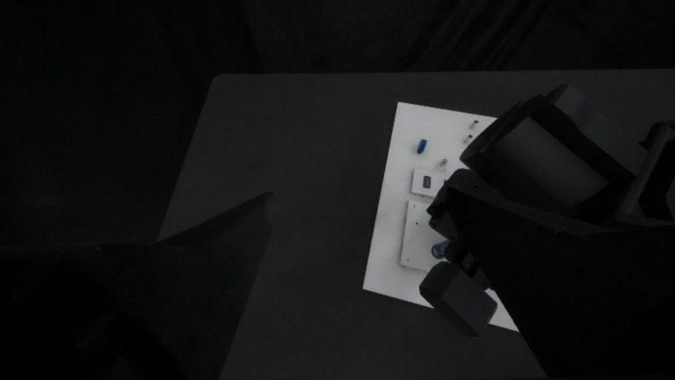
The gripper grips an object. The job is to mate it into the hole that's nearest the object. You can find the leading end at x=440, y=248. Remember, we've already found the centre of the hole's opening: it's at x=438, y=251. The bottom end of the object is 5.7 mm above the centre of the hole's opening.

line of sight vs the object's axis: 24°
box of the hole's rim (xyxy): [432, 246, 444, 257]
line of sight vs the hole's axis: 23°
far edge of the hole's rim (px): x=443, y=250

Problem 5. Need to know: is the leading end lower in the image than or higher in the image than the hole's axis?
higher
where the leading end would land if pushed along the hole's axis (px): x=439, y=249
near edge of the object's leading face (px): x=435, y=250
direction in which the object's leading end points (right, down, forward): [0.04, 0.41, 0.91]

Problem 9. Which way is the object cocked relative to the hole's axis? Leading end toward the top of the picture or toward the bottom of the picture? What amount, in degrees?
Can't tell exactly from this view: probably between 34° up and 21° down. I'd look again from closer, or from another side.

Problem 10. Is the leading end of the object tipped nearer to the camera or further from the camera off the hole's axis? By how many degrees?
Hard to tell from this view: probably between 15° nearer and 39° further. I'd look again from closer, or from another side.
